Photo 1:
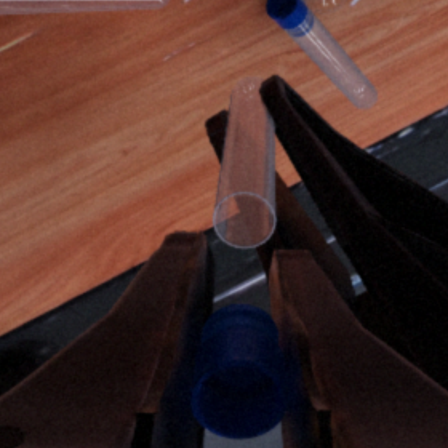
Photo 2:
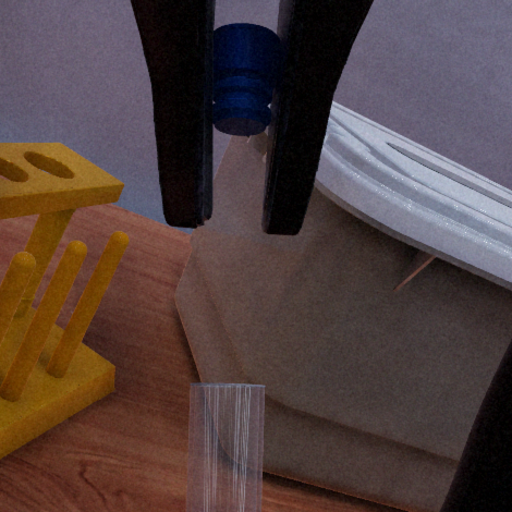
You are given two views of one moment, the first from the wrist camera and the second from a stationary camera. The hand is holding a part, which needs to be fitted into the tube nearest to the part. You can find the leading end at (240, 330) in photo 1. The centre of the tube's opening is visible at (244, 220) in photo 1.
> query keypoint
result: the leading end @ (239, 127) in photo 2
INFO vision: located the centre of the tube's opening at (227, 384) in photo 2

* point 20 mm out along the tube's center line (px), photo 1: (240, 272)
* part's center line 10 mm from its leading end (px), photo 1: (239, 370)
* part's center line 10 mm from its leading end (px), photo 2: (243, 74)
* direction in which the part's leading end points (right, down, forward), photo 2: [-0.05, 0.98, -0.19]
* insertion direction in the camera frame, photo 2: [-0.03, 0.98, -0.19]
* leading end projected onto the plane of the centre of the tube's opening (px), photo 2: (232, 385)
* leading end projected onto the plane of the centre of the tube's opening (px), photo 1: (248, 198)
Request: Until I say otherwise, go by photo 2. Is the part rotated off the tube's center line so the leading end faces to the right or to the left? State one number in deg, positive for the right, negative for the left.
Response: -2
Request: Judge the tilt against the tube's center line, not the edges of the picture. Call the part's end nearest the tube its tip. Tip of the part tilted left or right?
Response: Left
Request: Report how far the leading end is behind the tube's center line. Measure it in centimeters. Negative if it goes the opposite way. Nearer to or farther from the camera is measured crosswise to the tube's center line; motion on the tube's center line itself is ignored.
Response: 0.49
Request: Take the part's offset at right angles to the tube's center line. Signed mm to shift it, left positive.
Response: 0.7 mm
